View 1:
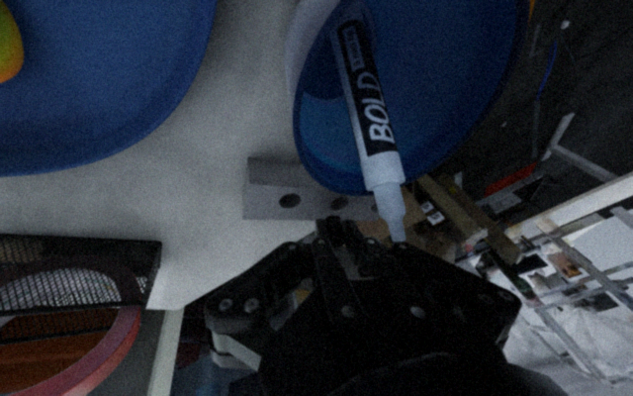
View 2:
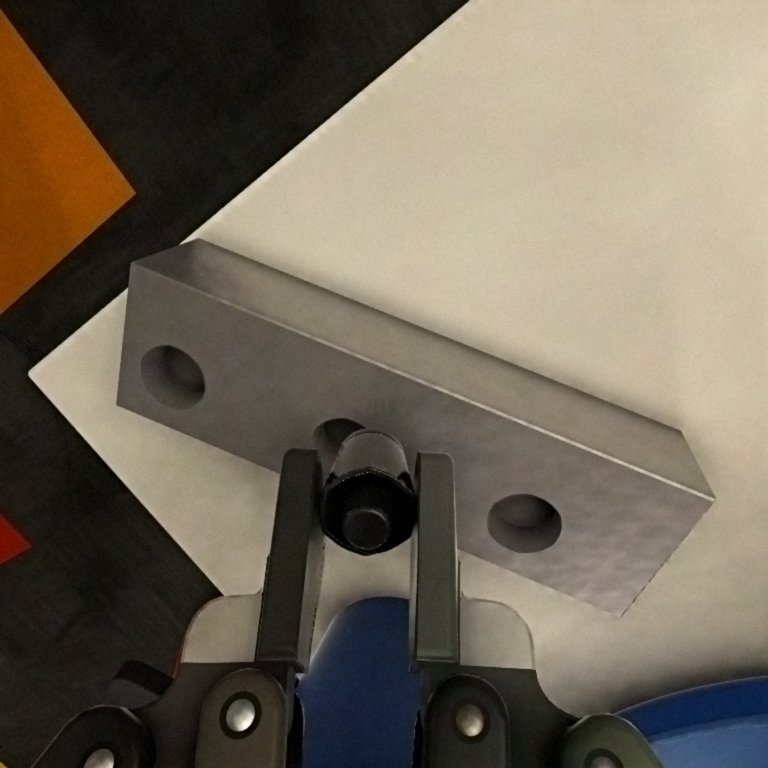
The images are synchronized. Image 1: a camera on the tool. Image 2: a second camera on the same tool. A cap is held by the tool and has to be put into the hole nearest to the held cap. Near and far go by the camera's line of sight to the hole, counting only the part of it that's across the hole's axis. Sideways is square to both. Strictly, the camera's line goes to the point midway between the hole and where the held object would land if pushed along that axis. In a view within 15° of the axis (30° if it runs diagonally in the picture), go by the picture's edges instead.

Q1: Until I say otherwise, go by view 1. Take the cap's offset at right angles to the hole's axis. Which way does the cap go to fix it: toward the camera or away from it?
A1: Toward the camera, 2.4 mm.
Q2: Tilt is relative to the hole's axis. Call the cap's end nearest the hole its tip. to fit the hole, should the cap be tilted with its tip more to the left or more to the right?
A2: left
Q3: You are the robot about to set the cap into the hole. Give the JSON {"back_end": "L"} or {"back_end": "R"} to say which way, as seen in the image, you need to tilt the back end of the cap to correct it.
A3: {"back_end": "R"}
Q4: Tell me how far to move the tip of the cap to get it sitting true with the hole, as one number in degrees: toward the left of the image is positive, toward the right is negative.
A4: 13°
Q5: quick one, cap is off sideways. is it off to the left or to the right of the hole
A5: to the left
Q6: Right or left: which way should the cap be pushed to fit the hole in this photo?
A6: It should be pushed to the right.
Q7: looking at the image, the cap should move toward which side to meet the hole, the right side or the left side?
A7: the right side
